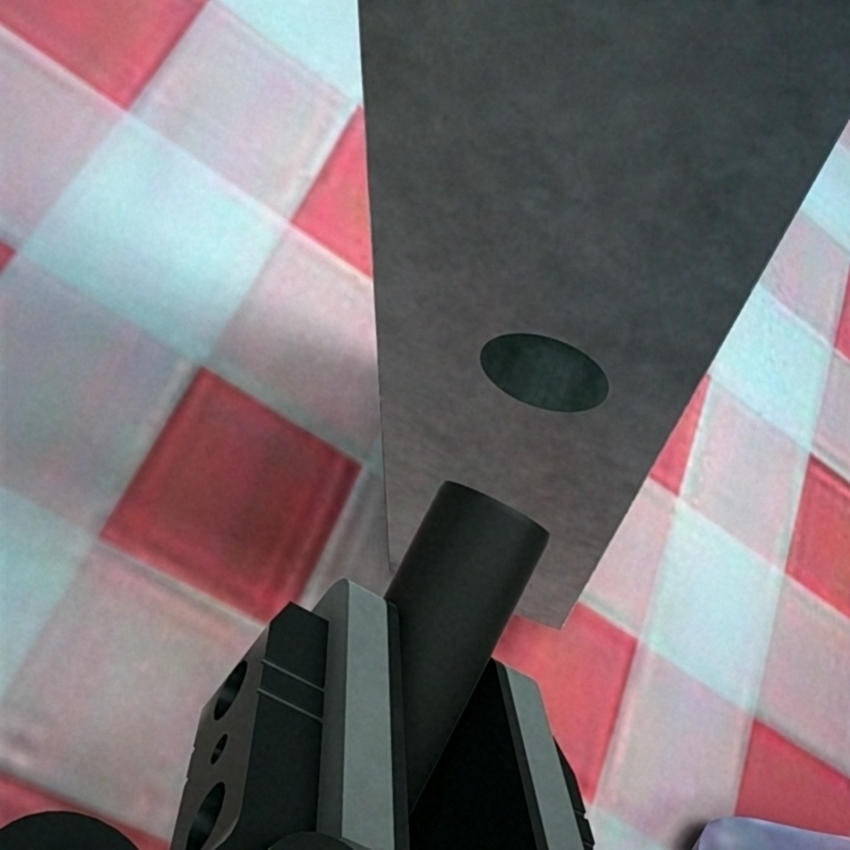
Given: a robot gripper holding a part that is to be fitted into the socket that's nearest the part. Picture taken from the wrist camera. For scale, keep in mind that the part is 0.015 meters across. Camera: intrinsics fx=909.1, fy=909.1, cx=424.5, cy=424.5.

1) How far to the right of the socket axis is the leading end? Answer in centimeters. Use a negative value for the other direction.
0.00
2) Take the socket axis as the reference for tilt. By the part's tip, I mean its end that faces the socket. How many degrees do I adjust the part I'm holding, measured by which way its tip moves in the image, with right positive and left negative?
-7°
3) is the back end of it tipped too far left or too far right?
left
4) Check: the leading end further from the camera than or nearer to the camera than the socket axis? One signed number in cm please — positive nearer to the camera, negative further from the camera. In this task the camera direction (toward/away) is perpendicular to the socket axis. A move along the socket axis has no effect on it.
-1.03
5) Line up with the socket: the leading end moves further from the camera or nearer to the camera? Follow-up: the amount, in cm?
nearer, 1.03 cm
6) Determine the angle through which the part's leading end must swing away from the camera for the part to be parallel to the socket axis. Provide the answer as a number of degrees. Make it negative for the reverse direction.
+15
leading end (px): (496, 509)
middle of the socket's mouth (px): (543, 374)
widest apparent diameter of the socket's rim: 134 px
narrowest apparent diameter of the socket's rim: 70 px
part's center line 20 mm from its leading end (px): (420, 658)
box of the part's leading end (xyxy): [441, 480, 551, 538]
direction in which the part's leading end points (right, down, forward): [0.46, -0.87, 0.18]
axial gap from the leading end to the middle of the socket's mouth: 1.41 cm
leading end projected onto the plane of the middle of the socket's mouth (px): (529, 414)
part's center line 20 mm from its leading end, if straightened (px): (442, 663)
